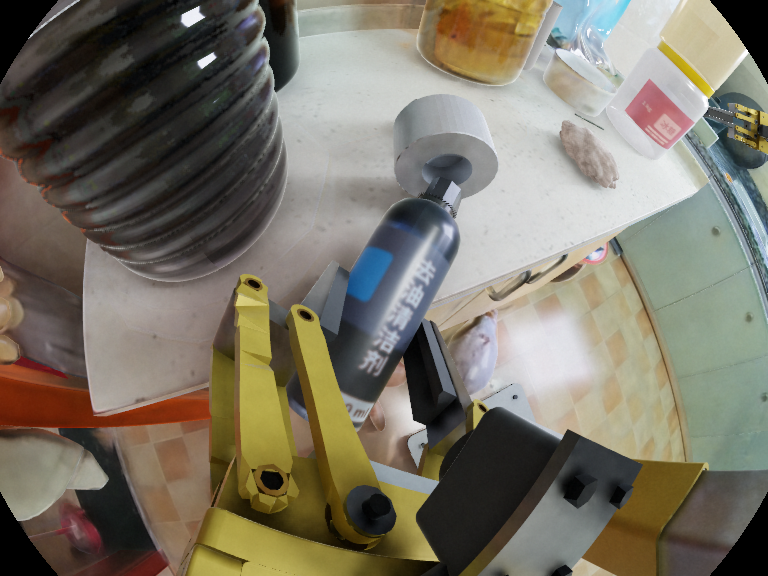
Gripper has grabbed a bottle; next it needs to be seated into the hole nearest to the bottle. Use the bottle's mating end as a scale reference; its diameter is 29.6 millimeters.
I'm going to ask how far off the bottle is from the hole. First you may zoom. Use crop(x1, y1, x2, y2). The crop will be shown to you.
crop(360, 60, 640, 340)
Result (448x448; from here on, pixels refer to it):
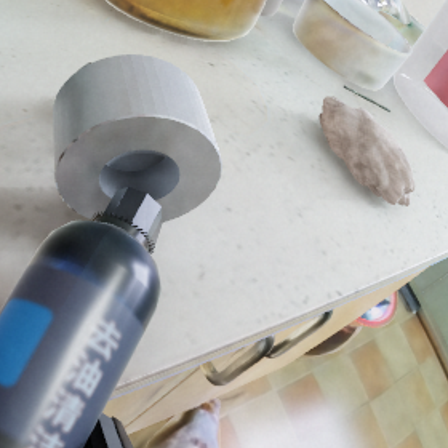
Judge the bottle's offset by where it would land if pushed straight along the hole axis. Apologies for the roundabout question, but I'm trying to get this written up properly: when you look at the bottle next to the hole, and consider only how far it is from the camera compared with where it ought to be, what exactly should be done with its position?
Move it closer to the camera
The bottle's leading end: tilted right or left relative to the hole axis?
right
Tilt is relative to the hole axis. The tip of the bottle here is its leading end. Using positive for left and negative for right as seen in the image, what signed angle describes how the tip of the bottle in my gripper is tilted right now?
-31.7°
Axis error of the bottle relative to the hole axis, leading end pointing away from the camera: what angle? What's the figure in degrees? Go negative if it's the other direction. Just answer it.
-1.4
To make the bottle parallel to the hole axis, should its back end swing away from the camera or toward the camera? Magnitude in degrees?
1.4° toward
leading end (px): [139, 204]
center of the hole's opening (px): [139, 178]
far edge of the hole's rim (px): [143, 203]
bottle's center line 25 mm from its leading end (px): [111, 253]
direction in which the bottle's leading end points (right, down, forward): [0.49, -0.86, 0.14]
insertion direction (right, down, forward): [-0.01, -0.94, 0.34]
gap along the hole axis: 5.8 mm
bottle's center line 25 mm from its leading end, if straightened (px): [146, 256]
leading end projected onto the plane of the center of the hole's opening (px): [137, 193]
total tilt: 31.7°
